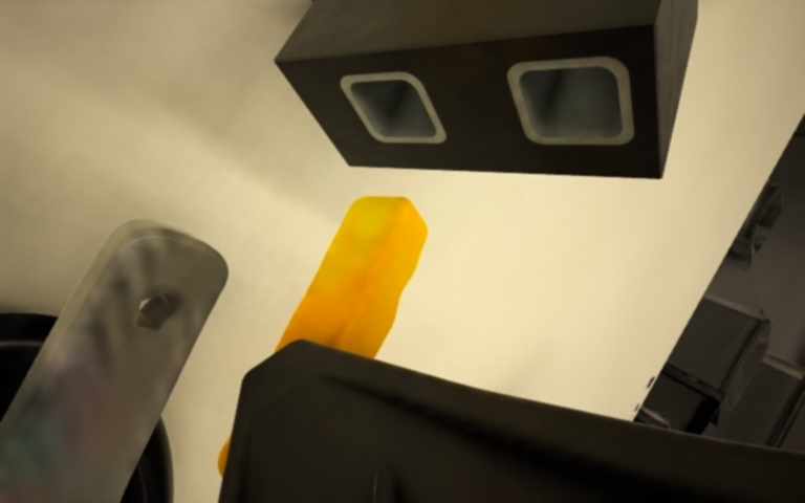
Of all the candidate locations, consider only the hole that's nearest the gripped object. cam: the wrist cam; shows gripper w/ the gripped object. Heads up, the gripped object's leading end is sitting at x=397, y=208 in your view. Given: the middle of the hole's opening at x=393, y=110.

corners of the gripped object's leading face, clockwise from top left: x=360, y=190, x=409, y=191, x=433, y=226, x=386, y=222
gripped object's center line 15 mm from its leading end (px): x=364, y=276
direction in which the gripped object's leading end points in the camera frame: [0.38, -0.83, 0.41]
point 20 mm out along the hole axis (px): x=353, y=187
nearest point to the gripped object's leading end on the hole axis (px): x=353, y=188
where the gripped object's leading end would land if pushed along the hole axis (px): x=434, y=129
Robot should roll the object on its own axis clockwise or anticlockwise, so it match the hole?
clockwise
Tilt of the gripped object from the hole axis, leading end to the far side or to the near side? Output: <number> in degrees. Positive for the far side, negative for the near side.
0
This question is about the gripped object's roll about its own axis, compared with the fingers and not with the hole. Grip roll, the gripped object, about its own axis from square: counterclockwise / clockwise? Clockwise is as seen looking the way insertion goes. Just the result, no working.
clockwise
